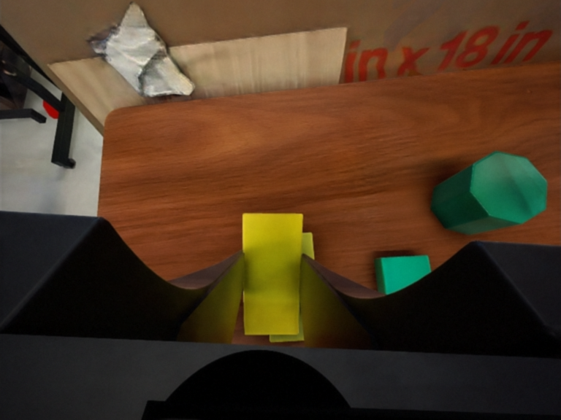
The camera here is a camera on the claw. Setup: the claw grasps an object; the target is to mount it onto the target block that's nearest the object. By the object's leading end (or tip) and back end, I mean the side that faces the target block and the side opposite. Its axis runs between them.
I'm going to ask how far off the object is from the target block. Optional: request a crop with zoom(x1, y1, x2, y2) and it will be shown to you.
zoom(140, 140, 370, 370)
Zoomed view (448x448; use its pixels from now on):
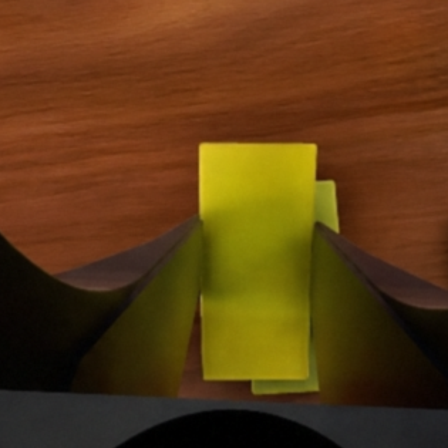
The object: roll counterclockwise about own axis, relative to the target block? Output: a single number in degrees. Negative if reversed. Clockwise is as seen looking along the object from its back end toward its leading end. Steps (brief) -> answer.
Across its leading end, its midline runs from (256, 378) to (257, 163)
Matched to the target block, that would run from (262, 378) to (252, 163)
So it's rolled about 3° clockwise
=> -3
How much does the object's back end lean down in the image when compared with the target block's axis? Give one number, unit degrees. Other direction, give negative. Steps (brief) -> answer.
Leading end at (257, 265)
20 mm back along its center line: (257, 265)
If it were straight, that would be at (251, 266)
The difference has a component of 0.7 px up in the image
At about 4.14 px/mm, that's 0.7 / 4.14 = 0.2 mm
Its back end leans asin(0.2 / 20) = 1° that way, so its leading end points down in the image
=> -1
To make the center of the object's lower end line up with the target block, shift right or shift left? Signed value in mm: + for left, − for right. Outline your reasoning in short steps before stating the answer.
Leading end at (257, 265), target block at (295, 282)
Gap along the axis ≈ 7.3 mm
Pushed straight on, it lands at (258, 265)
Its miss has a component of 36.1 px left
Scale that way ≈ 3.32 px/mm
Offset = 36.1 / 3.32 = 10.9 mm
=> -10.9
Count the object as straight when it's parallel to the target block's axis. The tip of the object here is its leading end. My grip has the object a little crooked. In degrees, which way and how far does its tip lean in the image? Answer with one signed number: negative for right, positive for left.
4°
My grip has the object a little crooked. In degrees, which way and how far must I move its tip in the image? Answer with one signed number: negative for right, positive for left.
-4°
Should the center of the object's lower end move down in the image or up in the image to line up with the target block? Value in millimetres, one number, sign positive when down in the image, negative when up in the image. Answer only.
+5.0
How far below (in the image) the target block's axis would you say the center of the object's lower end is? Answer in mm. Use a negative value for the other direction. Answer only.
-5.0
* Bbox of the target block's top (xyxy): [241, 178, 354, 396]
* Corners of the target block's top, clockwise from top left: (241, 184), (335, 178), (354, 391), (250, 396)
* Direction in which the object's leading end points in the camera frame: [-0.04, 0.25, 0.97]
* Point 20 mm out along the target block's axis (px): (295, 286)
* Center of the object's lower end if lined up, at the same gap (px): (295, 283)
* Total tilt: 4°
